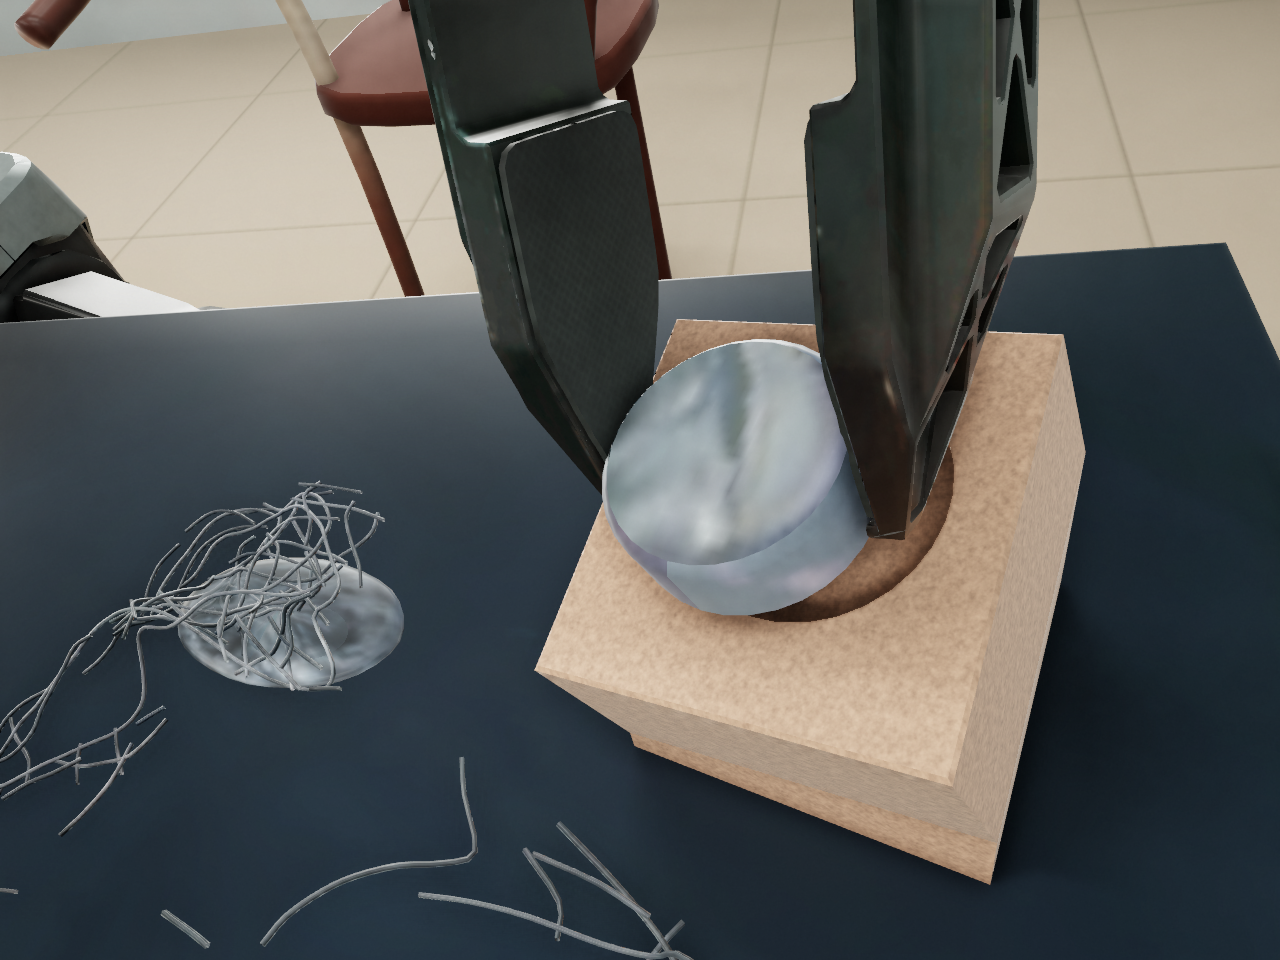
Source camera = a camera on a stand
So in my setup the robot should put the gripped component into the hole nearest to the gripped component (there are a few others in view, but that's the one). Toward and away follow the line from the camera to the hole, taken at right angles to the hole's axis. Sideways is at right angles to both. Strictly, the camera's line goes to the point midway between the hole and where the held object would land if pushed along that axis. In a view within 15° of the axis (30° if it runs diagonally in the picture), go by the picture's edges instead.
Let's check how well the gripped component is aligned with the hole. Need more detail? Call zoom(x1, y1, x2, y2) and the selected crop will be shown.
zoom(470, 230, 1130, 890)
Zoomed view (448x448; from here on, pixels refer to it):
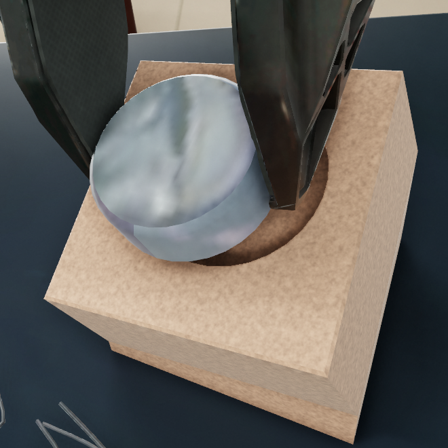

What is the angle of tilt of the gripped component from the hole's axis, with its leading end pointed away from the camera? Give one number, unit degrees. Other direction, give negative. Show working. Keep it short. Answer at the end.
If it were straight, the gripped component would be seen about 35° from end-on
It's seen about 36° from end-on
Its back end leans 36 - 35 = 1° away from the camera, so its leading end points towards the camera
Final answer: -1

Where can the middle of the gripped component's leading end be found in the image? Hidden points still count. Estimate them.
[194, 180]

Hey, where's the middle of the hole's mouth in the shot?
[228, 175]

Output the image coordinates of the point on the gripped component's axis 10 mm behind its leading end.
[177, 156]

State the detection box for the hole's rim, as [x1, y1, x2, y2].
[139, 93, 327, 266]

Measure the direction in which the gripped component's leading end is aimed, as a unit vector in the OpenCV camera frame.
[0.43, 0.49, 0.76]

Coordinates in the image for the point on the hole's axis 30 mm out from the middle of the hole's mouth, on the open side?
[176, 94]

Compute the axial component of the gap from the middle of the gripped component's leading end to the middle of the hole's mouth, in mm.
3.3

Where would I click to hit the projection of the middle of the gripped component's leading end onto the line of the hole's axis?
[224, 167]

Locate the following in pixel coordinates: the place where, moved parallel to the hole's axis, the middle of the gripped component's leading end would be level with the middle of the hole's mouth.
[200, 187]
